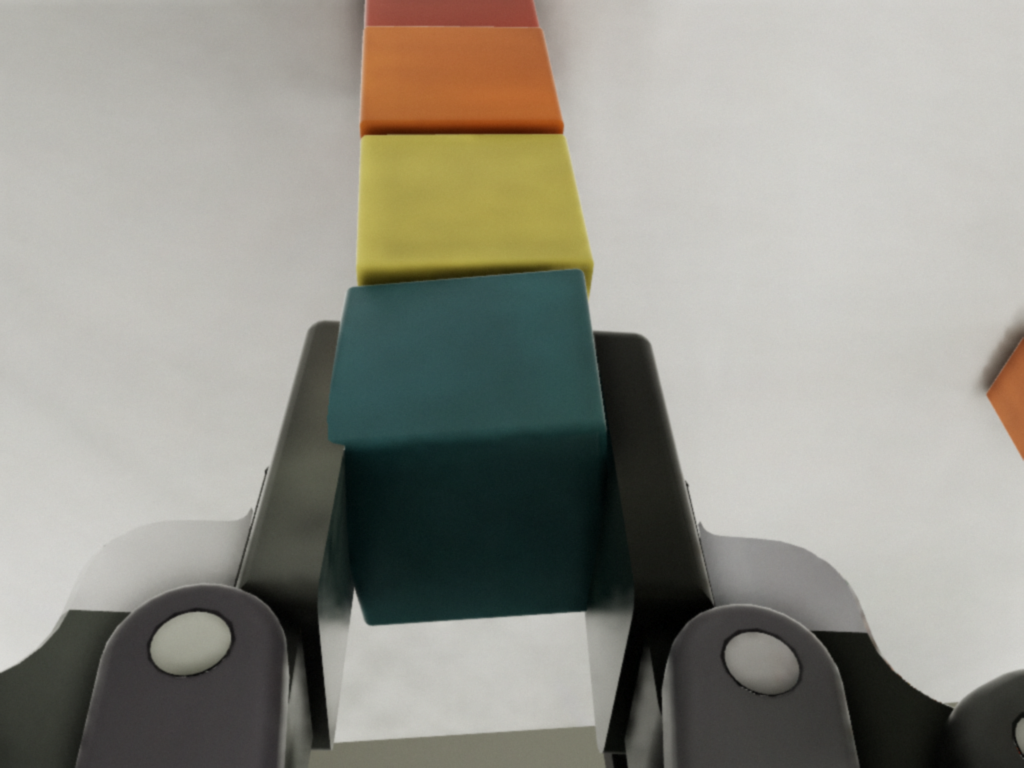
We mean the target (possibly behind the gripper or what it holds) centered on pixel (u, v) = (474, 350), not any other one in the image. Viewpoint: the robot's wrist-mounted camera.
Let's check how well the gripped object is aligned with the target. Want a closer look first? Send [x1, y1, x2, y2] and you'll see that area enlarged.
[240, 110, 740, 610]
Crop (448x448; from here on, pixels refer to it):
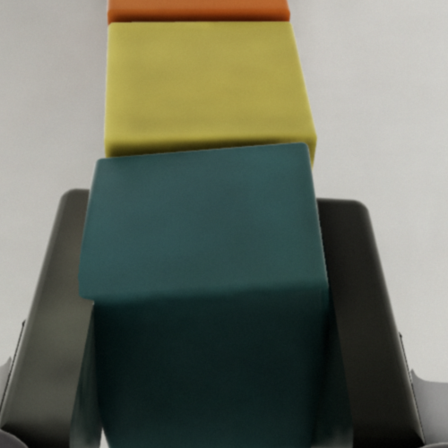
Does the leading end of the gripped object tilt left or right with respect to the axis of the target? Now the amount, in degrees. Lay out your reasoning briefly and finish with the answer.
Leading end at [211, 231]
20 mm back along its center line: [210, 345]
If it were straight, that would be at [223, 360]
The difference has a component of 11.2 px left
At about 9.07 px/mm, that's 11.2 / 9.07 = 1.2 mm
Its rear end leans asin(1.2 / 20) = 3° that way, so its leading end points right
Final answer: 3° right
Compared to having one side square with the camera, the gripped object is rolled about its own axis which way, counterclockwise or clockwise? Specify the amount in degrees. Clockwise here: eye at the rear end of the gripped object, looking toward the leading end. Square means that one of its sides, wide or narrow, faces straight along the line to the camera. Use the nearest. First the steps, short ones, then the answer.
Across its leading end, its midline runs from [113, 239] to [311, 223]
Square to the camera, that would run from [111, 230] to [311, 233]
So it's rolled about 7° counterclockwise
Final answer: 7° counterclockwise
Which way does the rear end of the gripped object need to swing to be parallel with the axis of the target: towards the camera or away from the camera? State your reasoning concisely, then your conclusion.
Leading end at [211, 231]
20 mm back along its center line: [210, 345]
If it were straight, that would be at [223, 360]
The difference has a component of 14.7 px towards the camera
At about 5.35 px/mm, that's 14.7 / 5.35 = 2.7 mm
Its rear end leans asin(2.7 / 20) = 8° that way, so its leading end points away from the camera
Final answer: Away
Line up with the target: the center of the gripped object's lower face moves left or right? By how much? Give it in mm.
0.0 mm
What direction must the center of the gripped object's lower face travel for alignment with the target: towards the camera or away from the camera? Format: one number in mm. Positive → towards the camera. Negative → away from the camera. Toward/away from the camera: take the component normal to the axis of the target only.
+0.2
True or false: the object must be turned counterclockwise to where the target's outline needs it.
False
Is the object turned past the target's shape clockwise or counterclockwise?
counterclockwise
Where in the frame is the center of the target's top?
[210, 215]
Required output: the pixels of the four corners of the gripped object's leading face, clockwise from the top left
[93, 155], [308, 138], [314, 297], [129, 311]
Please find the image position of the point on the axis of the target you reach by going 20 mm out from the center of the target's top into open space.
[220, 339]
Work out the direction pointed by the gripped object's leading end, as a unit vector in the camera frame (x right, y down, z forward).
[-0.02, -0.63, 0.77]
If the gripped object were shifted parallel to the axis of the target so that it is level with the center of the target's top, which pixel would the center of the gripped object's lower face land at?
[210, 216]
